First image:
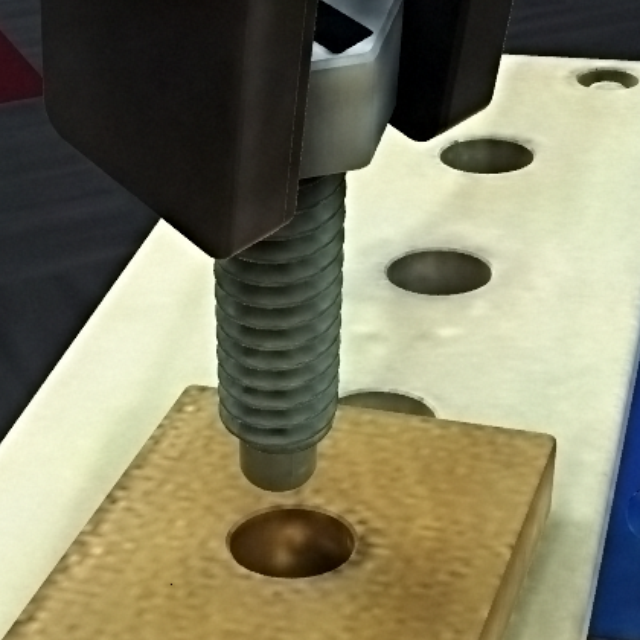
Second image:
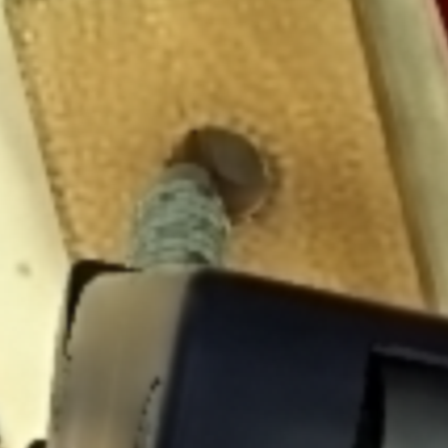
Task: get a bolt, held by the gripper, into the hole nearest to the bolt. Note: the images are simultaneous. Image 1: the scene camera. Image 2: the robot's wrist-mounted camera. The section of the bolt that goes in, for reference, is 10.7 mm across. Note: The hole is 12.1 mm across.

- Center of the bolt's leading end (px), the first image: (278,465)
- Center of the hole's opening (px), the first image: (291,540)
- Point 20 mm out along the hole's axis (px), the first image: (289,358)
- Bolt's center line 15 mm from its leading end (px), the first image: (278,352)
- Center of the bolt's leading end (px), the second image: (185,189)
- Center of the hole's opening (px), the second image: (215,178)
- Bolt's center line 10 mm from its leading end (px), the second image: (180,234)
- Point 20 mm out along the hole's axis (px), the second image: (177,229)
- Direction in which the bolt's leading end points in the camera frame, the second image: [0.13, -0.39, 0.91]
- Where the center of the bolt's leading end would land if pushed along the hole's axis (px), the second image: (200,171)
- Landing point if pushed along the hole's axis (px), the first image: (279,530)
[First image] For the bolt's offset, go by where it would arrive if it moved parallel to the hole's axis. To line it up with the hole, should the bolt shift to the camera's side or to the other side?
the camera's side
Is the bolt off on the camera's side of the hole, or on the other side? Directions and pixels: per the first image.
the other side
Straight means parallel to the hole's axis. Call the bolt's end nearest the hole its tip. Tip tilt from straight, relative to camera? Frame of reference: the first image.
16° away from the camera.
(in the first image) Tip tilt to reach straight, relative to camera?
16° toward the camera.
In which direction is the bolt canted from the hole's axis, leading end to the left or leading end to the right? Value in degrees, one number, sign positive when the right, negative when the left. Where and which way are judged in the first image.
-1
